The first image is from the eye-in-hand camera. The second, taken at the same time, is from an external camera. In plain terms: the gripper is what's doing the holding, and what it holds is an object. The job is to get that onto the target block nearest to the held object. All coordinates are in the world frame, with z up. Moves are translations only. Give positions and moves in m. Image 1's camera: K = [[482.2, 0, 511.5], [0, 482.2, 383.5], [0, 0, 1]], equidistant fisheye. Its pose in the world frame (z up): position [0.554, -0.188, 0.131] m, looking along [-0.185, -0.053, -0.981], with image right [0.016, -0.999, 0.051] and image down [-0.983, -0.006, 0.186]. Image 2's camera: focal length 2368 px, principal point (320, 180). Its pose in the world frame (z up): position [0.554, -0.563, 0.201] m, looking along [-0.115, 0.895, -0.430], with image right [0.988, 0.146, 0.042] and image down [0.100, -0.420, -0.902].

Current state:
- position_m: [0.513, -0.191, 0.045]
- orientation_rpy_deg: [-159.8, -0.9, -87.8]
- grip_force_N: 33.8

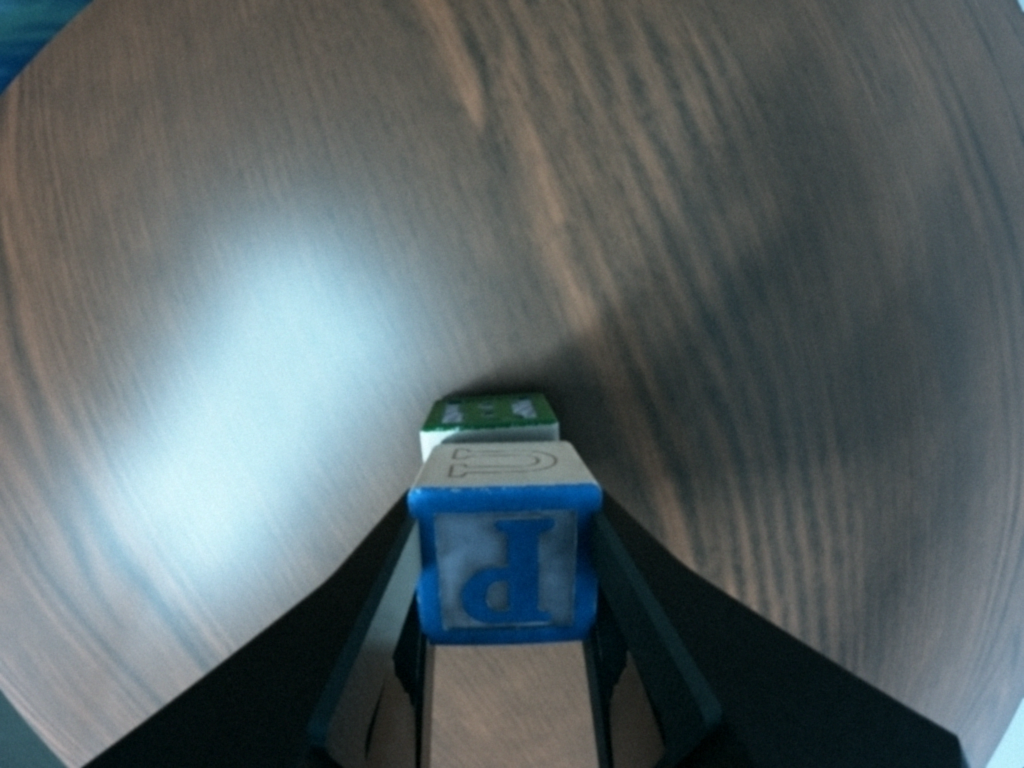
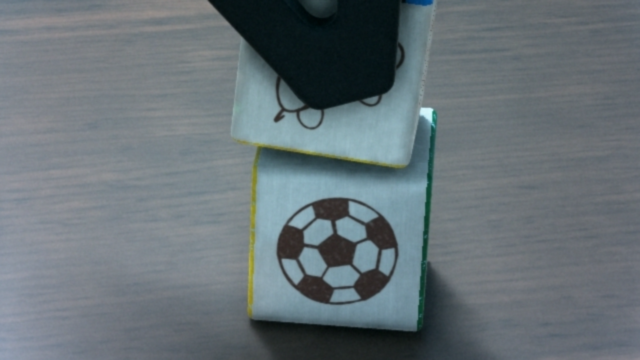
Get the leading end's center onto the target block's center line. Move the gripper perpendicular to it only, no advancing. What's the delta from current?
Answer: [0.003, 0.002, 0.000]
